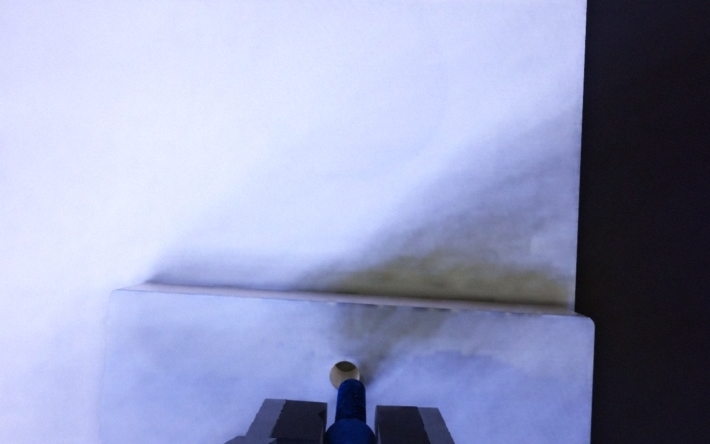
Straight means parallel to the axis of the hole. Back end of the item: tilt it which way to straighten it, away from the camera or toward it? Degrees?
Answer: Toward the camera, 7°

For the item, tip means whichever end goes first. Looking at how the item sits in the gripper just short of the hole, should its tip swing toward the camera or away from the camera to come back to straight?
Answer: Its tip should swing 7° away from the camera.

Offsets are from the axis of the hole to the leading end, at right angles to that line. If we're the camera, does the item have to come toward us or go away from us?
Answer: toward us

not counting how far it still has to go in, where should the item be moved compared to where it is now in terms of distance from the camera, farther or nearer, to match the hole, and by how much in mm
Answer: nearer, 2.4 mm

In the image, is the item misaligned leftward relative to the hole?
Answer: No

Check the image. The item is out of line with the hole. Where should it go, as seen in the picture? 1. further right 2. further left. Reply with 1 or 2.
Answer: 2
